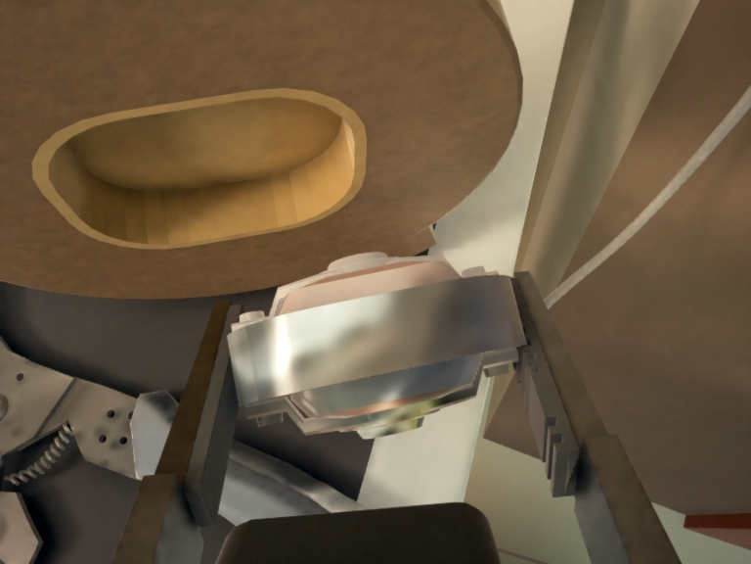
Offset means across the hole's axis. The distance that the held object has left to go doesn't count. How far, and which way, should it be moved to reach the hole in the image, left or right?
28.4 mm left
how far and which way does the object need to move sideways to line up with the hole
28.4 mm left
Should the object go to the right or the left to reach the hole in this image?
The left
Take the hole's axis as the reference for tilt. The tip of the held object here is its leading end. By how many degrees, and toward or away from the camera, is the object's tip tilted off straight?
11 degrees, toward the camera.
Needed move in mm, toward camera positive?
2.7 mm
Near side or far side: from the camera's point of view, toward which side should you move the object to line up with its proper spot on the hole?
Near side
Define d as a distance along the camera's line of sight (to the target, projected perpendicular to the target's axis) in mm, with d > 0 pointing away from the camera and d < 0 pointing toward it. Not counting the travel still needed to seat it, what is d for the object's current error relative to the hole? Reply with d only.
2.7
